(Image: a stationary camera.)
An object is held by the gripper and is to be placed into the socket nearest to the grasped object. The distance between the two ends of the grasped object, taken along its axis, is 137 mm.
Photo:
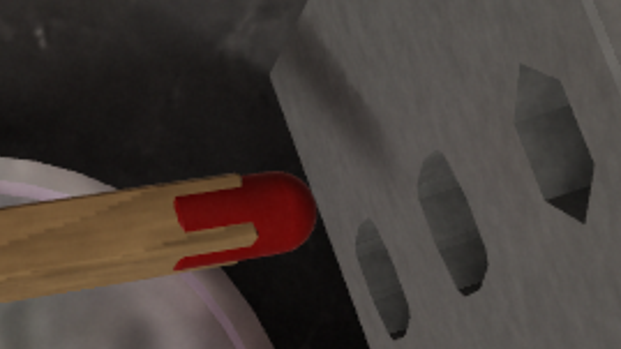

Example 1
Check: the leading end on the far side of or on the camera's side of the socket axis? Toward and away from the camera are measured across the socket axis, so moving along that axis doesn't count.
far side

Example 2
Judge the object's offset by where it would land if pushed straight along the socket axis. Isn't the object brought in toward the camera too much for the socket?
No

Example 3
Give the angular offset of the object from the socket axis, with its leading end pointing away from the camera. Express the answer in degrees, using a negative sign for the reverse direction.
+12

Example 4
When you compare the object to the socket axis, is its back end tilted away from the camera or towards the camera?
towards

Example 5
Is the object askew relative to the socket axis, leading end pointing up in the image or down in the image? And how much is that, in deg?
8° down

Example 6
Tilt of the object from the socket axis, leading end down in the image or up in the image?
down
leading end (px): (312, 206)
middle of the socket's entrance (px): (451, 224)
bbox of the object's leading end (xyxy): [297, 173, 327, 239]
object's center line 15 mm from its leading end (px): (153, 231)
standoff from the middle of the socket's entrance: 10.6 mm
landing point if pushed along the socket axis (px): (422, 170)
